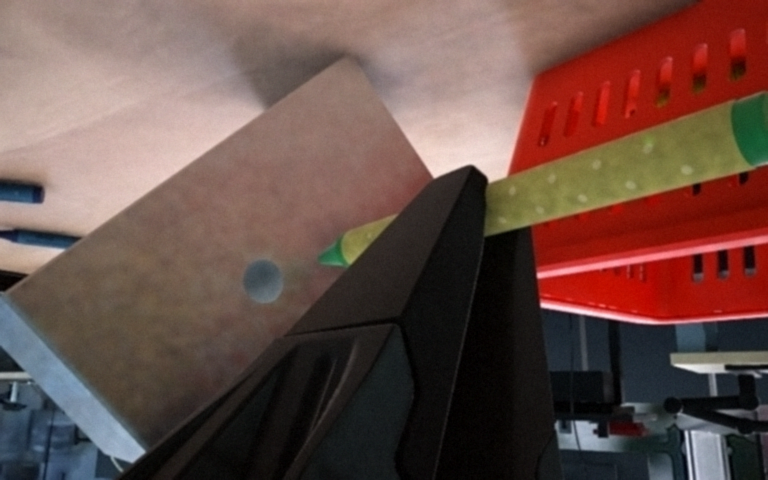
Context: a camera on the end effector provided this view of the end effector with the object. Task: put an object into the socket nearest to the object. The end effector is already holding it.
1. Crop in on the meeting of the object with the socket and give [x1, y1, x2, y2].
[200, 170, 410, 380]
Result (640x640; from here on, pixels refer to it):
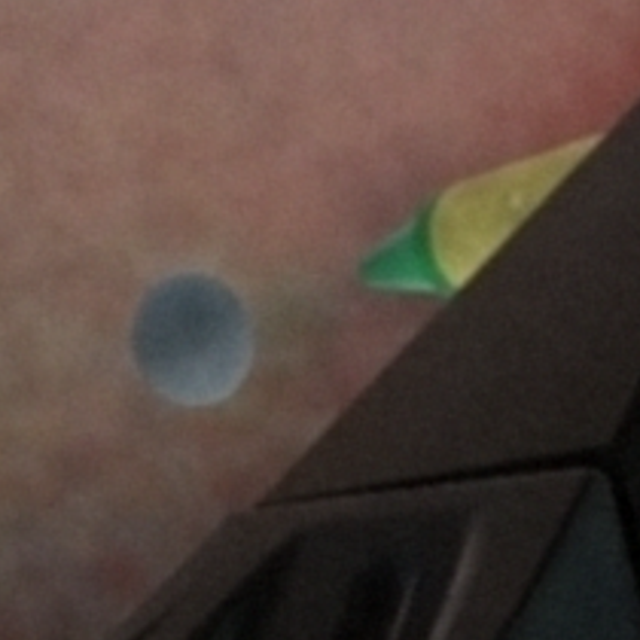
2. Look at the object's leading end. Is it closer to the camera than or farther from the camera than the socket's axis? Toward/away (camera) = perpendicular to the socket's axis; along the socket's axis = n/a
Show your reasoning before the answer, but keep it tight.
Leading end at [369, 271], socket at [194, 339]
Gap along the axis ≈ 3.6 mm
Pushed straight in, it lands at [343, 279]
Its miss has a component of 160.4 px farther from the camera
Scale that way ≈ 12.31 px/mm
Offset = 160.4 / 12.31 = 13.0 mm
Final answer: Farther
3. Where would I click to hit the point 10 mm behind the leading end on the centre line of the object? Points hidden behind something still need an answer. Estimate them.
[446, 248]
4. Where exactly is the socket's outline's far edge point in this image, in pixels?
[250, 321]
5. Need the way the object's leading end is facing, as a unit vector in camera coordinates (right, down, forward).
[-0.61, 0.18, 0.77]
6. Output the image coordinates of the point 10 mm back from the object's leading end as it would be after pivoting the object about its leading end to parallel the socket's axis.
[445, 248]
